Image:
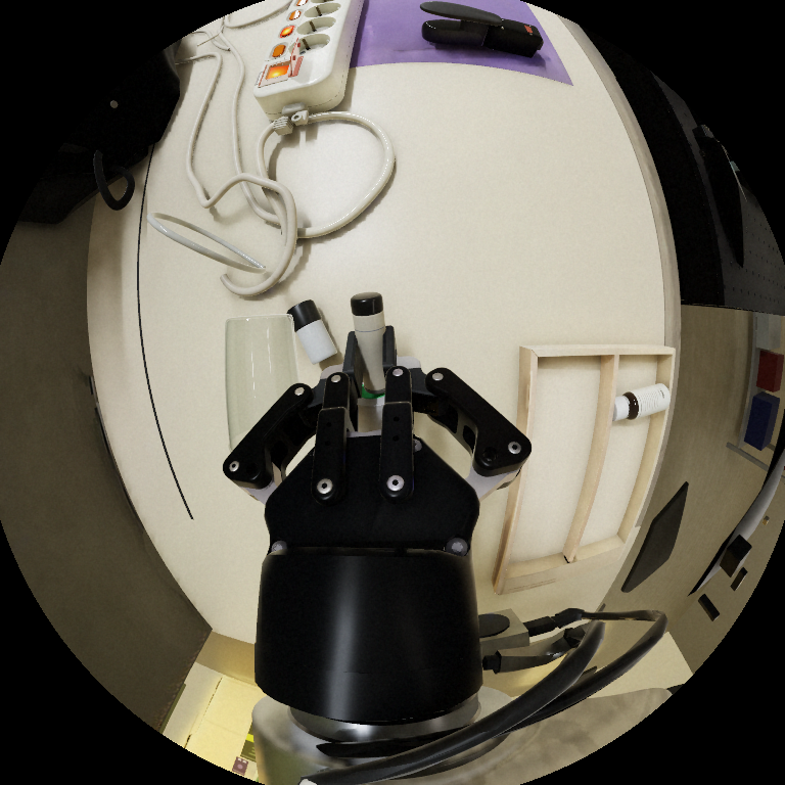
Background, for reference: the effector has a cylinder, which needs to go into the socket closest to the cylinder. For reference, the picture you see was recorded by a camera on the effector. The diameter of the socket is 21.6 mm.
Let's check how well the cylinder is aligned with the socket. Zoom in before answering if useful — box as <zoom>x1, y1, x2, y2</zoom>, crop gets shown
<zoom>300, 280, 470, 450</zoom>
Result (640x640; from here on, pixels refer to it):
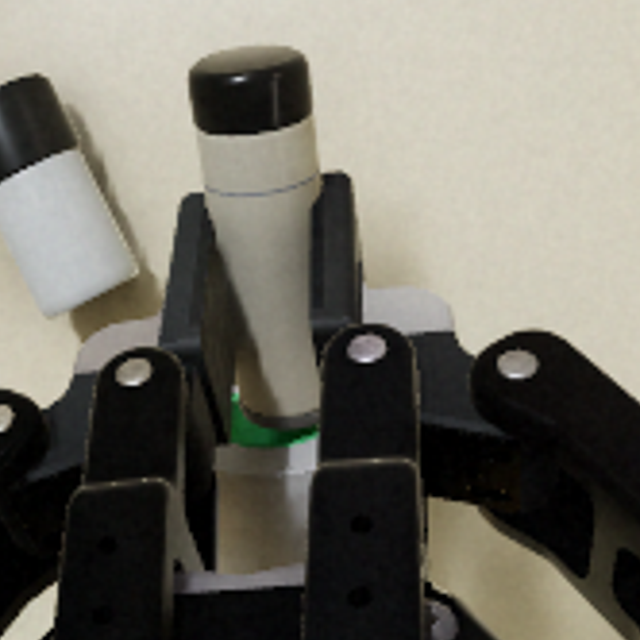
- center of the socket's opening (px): (283, 410)
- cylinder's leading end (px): (292, 401)
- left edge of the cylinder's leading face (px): (239, 409)
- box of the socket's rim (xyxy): [223, 378, 343, 444]
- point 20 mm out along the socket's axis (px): (262, 310)
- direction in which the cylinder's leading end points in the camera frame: [0.09, 0.82, 0.56]
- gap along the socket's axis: 4.3 mm
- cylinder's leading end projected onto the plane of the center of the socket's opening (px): (296, 422)
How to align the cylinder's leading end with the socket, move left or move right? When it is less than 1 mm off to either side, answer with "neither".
left
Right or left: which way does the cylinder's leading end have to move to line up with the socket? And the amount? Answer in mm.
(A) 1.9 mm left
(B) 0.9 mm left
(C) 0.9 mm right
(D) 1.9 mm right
A
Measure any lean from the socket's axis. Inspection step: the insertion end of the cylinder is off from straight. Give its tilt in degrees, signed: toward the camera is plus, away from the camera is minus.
-2.3°
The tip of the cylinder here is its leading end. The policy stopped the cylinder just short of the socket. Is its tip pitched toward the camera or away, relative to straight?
Its tip is pitched away from the camera.
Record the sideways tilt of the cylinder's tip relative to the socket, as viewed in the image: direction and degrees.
Left, 3.0°
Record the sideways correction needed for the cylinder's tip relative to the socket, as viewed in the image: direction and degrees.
Right, 3.0°
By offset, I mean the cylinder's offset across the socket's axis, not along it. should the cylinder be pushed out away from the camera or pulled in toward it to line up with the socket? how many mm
pushed out away from the camera, 5.0 mm
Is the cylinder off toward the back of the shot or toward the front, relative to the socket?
Toward the front
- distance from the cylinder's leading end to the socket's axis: 5.3 mm
